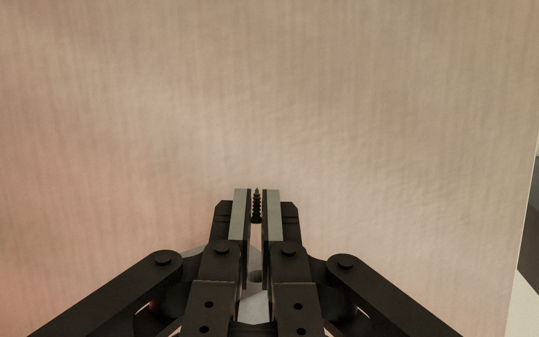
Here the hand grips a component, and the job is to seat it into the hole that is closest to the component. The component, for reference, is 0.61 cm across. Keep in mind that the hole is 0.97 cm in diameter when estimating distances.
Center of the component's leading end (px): (256,223)
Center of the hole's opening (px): (258,276)
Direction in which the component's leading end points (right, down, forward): [-0.03, 0.99, 0.10]
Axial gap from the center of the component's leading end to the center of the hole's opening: 24.1 mm
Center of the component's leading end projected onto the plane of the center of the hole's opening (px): (258,273)

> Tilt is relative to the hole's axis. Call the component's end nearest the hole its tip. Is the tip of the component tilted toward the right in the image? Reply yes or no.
no

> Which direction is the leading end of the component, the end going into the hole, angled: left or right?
left

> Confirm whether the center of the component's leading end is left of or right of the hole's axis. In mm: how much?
0.3 mm right

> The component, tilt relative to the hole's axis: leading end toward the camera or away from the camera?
Toward

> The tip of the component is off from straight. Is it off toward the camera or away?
toward
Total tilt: 15.8°
